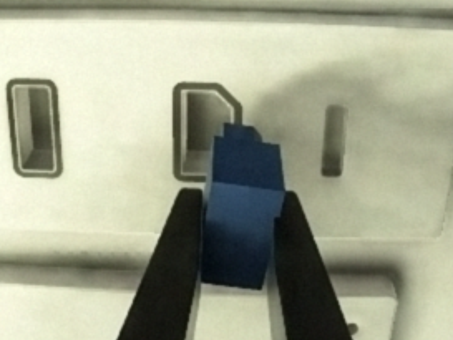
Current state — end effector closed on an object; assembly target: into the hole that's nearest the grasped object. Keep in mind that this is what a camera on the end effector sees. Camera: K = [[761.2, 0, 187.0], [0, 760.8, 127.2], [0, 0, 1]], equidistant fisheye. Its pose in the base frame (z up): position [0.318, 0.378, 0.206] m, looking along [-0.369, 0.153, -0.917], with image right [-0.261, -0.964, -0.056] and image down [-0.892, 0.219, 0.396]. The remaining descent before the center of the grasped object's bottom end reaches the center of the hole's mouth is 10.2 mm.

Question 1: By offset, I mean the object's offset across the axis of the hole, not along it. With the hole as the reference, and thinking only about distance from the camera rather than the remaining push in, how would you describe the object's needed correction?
Closer to the camera
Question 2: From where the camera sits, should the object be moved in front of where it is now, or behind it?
in front
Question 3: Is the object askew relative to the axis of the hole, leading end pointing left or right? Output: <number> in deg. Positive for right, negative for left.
-1
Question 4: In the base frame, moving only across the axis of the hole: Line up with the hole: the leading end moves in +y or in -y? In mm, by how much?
5.6 mm +y
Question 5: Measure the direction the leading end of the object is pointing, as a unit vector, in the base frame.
[0.07, -0.01, -1.00]
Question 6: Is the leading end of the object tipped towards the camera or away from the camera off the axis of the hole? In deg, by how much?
4 degrees towards
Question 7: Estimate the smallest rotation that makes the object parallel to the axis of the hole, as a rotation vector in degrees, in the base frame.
[1, 4, 0]
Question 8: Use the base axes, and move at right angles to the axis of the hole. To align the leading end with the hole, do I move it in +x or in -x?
+x
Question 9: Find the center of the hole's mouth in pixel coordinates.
(207, 133)
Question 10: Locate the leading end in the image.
(236, 161)
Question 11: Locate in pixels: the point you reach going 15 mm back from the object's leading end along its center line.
(237, 203)
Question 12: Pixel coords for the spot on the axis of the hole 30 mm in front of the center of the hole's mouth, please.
(201, 203)
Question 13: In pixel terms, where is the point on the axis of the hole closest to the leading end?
(205, 154)
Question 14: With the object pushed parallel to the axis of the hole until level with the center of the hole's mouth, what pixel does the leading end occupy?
(236, 140)
